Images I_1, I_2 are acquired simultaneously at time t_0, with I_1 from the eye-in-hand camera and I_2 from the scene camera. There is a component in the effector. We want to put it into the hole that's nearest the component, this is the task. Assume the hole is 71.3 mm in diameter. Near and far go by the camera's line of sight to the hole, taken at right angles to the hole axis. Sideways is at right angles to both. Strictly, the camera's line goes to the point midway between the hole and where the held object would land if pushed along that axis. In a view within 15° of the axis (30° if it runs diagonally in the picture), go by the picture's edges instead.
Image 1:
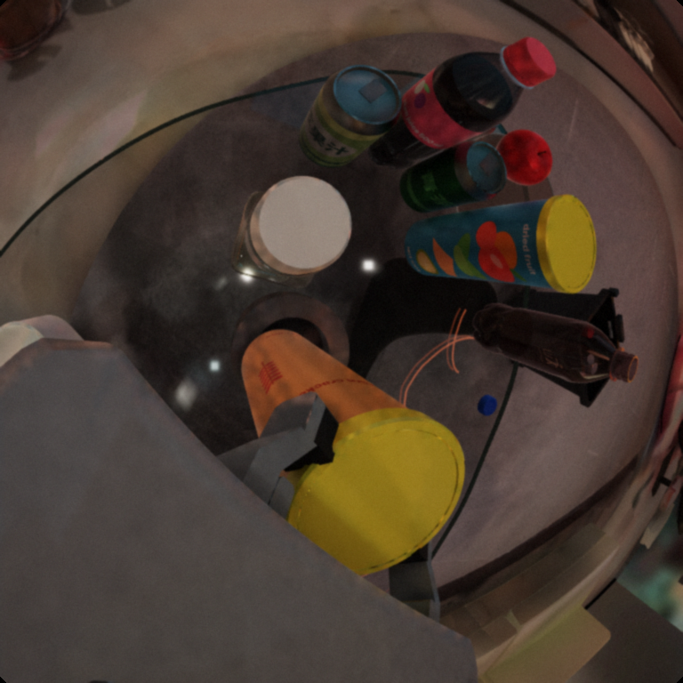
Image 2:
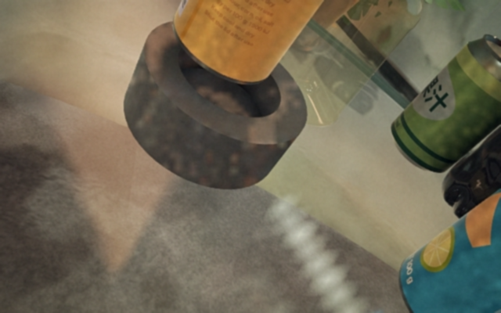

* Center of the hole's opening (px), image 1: (292, 355)
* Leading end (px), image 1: (279, 366)
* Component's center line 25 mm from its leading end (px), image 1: (284, 374)
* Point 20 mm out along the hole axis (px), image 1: (295, 361)
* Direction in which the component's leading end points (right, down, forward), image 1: [-0.35, -0.18, 0.92]
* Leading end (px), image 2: (223, 45)
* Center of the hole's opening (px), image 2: (231, 76)
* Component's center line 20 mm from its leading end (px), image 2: (238, 19)
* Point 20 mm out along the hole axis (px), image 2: (245, 51)
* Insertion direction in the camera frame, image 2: [-0.45, 0.64, 0.63]
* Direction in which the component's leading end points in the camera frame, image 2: [-0.50, 0.60, 0.63]
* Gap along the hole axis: 12.9 mm
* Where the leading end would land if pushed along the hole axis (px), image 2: (214, 61)
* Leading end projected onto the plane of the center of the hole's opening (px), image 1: (277, 362)
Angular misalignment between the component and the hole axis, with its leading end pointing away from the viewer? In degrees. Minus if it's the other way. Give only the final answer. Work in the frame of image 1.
1
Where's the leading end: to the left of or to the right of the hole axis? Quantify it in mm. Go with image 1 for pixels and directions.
15.0 mm left
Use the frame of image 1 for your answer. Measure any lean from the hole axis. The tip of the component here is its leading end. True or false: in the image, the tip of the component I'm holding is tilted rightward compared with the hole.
False
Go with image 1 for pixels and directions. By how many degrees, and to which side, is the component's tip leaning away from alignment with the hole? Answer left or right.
3 degrees, left
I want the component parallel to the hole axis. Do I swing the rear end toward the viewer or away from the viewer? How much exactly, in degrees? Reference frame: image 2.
1° away
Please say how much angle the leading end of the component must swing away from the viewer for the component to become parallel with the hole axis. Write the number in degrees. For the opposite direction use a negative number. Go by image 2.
-1
